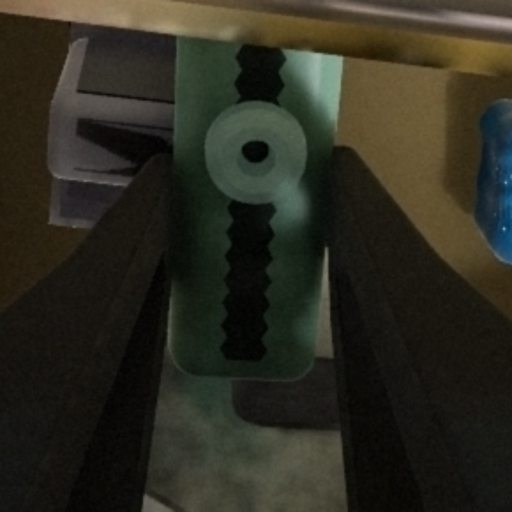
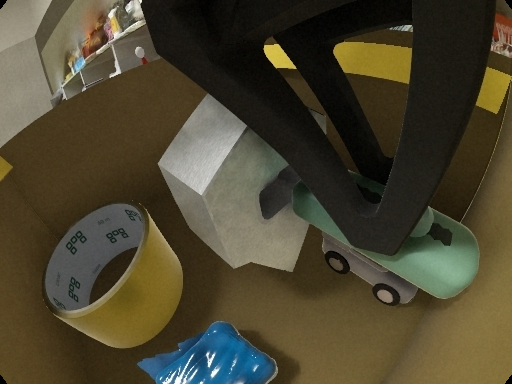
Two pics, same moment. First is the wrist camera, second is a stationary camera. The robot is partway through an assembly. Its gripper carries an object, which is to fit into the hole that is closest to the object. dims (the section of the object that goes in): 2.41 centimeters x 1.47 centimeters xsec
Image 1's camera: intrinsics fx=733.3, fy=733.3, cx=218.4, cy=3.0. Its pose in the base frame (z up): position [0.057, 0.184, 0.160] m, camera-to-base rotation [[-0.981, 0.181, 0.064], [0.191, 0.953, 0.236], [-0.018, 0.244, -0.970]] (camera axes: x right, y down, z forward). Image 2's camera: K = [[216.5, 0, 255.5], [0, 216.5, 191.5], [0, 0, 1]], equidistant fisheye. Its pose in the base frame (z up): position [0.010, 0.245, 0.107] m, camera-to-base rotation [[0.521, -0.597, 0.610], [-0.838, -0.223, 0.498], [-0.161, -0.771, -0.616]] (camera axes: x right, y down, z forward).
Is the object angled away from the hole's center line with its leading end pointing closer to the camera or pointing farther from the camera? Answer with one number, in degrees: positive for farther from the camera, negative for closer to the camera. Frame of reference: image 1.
-3.5

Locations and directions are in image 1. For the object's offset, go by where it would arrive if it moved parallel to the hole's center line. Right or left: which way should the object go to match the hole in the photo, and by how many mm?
Right, 12 mm

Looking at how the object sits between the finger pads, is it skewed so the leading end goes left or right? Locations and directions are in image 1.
Left

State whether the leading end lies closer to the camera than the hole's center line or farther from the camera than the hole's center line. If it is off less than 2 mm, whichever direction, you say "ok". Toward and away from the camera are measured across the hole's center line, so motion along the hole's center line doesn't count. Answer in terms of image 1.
Farther

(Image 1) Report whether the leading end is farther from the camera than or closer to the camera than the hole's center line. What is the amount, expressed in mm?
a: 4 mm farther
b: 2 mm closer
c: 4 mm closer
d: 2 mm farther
a

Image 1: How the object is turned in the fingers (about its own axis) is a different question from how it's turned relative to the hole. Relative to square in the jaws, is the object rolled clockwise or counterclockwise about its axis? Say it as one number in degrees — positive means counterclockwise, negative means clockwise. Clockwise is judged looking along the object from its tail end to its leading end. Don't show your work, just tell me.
2.2
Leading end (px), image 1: (240, 361)
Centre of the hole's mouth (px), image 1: (309, 390)
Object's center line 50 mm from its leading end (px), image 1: (258, 71)
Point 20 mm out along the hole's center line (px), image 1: (318, 281)
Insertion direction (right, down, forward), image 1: [-0.04, 0.97, 0.24]
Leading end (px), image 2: (305, 183)
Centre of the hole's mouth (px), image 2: (285, 187)
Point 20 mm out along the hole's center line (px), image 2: (336, 210)
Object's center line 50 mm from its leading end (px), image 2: (426, 245)
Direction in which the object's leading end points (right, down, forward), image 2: [-0.70, -0.40, 0.59]
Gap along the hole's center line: 1 mm
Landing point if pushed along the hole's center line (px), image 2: (304, 183)
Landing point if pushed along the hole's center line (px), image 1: (240, 364)

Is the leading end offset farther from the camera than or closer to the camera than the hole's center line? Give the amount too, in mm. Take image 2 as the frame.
Farther, 12 mm
